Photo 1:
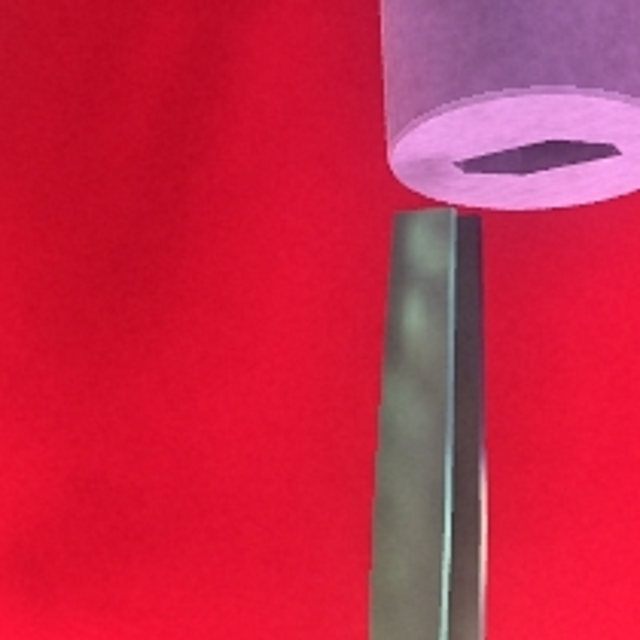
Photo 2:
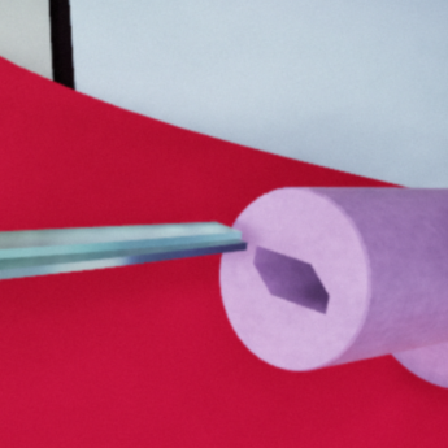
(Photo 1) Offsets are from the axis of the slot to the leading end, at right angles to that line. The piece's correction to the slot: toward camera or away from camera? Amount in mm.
Away from camera, 1 mm.

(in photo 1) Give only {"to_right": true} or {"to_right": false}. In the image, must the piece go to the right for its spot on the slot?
{"to_right": true}

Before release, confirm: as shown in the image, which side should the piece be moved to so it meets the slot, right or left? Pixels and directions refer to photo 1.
Right

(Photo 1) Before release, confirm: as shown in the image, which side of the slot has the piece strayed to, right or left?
Left

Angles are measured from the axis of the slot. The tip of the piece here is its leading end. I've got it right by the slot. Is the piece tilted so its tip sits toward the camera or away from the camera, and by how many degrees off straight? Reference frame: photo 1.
Tip toward the camera, 7°

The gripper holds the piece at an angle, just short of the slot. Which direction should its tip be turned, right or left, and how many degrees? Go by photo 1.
Left, 5 degrees

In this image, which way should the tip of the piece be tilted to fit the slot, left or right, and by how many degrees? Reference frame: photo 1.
Left, 5 degrees
